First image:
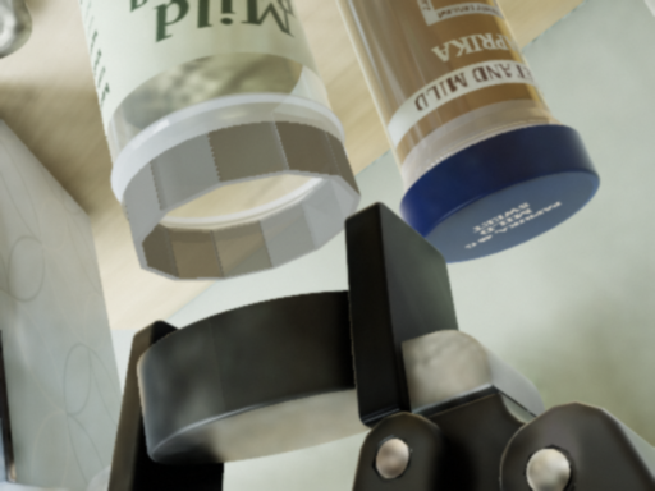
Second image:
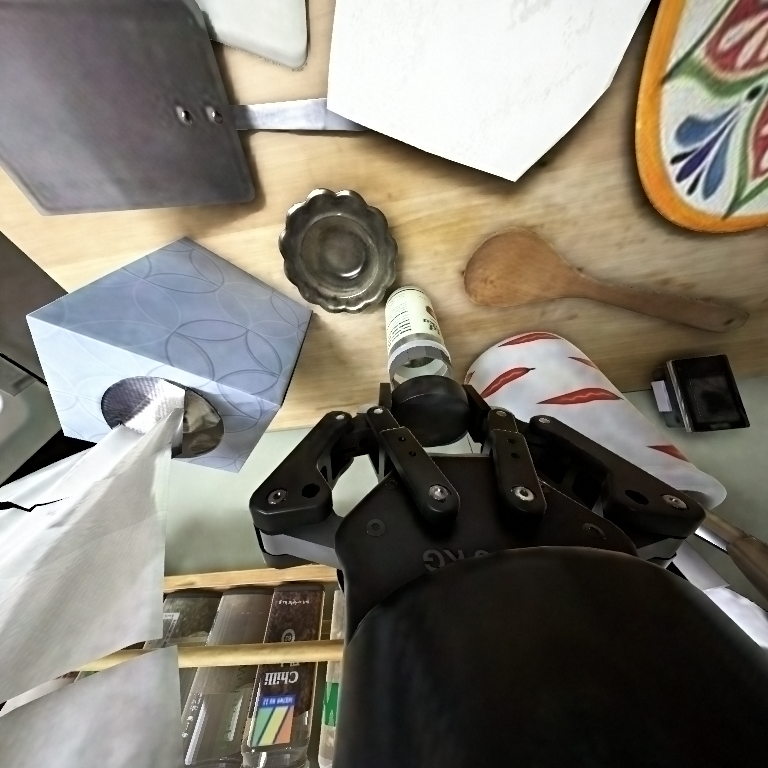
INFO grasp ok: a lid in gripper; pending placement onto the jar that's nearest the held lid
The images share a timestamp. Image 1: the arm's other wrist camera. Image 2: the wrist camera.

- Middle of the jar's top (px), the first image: (250, 232)
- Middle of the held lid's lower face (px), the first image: (280, 345)
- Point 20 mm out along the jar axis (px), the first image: (277, 327)
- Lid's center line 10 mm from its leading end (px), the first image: (291, 399)
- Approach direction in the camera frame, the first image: [-0.28, -0.89, 0.37]
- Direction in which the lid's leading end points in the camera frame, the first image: [-0.22, -0.89, 0.40]
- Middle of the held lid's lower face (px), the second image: (426, 405)
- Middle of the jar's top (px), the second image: (421, 380)
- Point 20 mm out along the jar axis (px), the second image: (425, 401)
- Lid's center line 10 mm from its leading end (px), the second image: (428, 416)
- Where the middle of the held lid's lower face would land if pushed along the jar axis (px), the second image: (421, 380)
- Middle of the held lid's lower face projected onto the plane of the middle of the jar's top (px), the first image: (249, 233)
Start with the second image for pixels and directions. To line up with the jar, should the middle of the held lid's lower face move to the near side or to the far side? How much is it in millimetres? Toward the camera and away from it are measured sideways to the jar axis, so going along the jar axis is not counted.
0 mm
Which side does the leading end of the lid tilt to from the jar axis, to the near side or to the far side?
Far side
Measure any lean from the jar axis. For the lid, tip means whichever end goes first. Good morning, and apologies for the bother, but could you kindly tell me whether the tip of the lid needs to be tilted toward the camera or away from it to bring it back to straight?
Toward
